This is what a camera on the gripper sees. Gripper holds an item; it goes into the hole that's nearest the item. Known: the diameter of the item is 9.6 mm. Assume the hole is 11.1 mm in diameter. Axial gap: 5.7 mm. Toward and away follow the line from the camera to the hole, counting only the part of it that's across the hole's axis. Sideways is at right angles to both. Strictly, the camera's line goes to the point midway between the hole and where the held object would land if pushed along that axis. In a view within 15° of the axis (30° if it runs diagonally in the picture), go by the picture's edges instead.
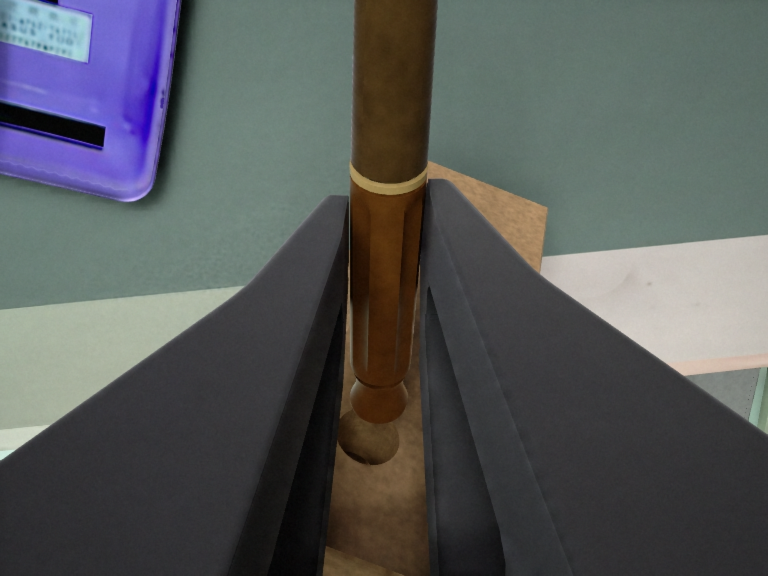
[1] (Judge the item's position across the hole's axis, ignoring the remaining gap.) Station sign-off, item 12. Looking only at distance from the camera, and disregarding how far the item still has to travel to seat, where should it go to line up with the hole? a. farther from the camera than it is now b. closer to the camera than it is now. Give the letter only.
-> b
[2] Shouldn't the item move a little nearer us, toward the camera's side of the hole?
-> Yes
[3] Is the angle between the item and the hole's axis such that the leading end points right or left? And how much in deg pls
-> 13.6° right
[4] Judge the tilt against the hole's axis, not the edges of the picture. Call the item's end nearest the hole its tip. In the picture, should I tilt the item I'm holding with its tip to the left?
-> Yes
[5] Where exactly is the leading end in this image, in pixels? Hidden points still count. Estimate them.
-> [378, 401]
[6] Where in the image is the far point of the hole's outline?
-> [379, 411]
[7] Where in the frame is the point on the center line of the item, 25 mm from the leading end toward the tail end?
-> [383, 297]
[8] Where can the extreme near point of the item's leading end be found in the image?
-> [368, 424]
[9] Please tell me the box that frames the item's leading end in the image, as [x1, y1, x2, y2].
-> [349, 378, 407, 425]
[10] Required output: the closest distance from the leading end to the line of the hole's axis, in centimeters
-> 0.31
